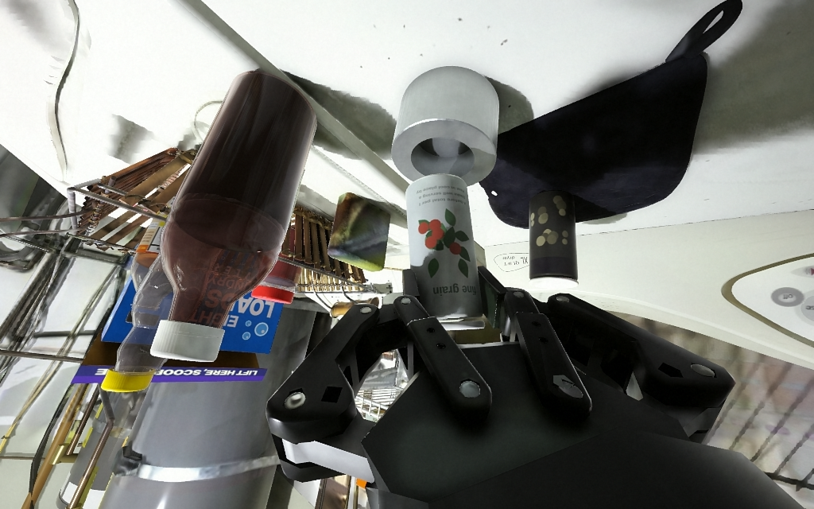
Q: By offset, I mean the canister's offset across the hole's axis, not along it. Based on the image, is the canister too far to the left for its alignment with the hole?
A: Yes
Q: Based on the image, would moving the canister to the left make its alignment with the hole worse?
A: Yes
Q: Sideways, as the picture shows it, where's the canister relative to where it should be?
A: Too far left
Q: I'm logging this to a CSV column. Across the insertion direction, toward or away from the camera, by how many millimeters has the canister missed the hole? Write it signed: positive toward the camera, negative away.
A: 2.3
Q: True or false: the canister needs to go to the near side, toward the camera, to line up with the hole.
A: False
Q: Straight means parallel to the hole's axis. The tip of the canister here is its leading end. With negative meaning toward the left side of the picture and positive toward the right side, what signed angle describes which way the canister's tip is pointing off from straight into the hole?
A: -11°
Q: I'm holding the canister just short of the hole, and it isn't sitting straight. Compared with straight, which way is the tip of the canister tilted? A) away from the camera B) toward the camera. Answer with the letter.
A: B
